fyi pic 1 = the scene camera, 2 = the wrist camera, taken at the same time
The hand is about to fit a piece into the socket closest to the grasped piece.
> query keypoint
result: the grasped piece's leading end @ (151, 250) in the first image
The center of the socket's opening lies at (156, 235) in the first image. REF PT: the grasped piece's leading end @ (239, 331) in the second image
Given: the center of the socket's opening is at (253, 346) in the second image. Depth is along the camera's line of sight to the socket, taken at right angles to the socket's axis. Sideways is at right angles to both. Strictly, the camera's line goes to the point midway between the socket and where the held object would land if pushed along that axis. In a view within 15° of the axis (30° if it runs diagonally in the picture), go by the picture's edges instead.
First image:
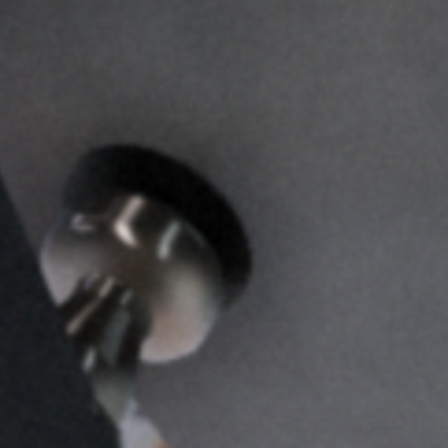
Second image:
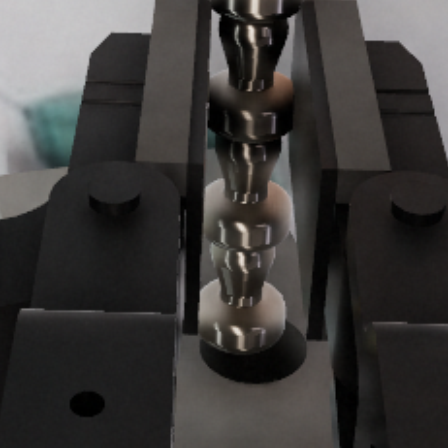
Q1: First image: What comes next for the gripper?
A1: Tilt the piece's tail end 3.3 degrees toward the camera, pivoting on its leading end. Shift the piece 2.5 mm away from the camera. Then slide it straight in.
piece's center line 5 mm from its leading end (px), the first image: (120, 299)
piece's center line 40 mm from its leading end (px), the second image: (251, 61)
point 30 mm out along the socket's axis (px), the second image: (256, 160)
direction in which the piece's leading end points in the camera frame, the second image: [-0.01, 0.90, 0.44]
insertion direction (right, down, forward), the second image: [0.02, 0.88, 0.48]
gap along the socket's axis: 3.9 mm
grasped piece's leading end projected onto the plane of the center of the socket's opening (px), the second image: (238, 354)
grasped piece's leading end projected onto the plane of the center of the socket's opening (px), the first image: (173, 218)

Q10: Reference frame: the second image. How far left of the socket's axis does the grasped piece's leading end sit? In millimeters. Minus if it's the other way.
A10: +1.9

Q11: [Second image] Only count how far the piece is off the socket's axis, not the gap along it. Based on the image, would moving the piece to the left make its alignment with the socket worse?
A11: Yes
